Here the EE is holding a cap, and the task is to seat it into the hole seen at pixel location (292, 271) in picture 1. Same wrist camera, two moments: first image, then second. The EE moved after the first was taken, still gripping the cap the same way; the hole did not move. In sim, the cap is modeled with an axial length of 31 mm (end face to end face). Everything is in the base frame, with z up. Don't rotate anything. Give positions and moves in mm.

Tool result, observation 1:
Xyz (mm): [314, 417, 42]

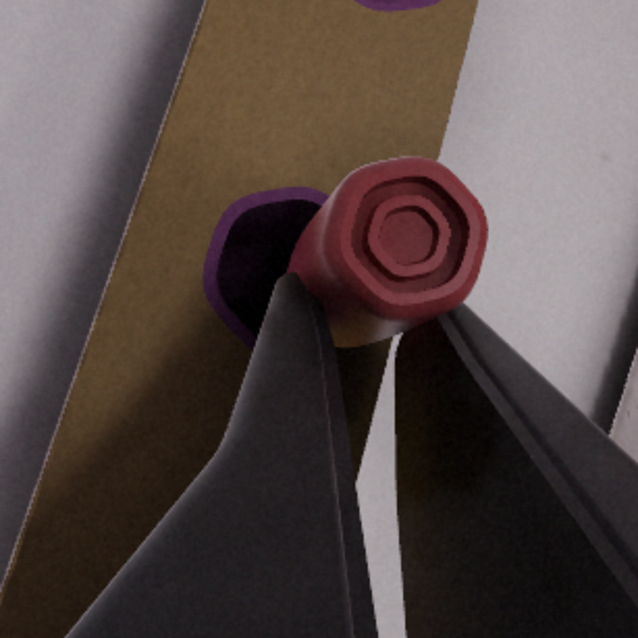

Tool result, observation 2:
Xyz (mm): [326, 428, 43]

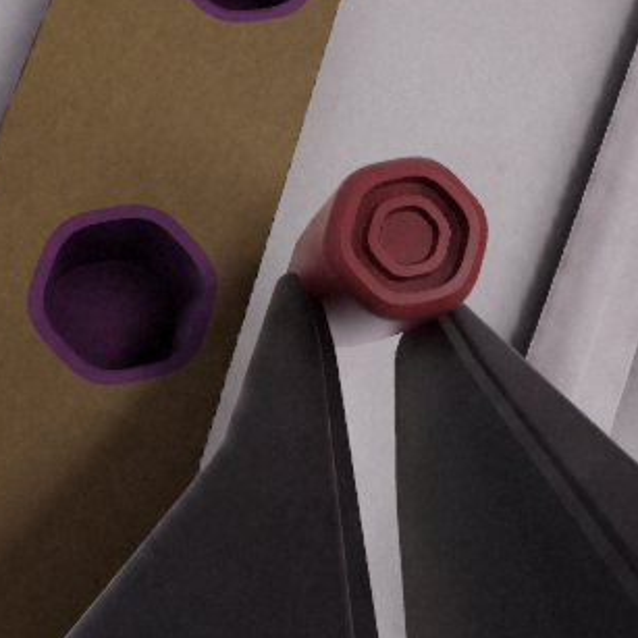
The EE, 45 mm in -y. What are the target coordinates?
[326, 383, 43]
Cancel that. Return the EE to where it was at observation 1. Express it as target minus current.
[-12, -11, -1]
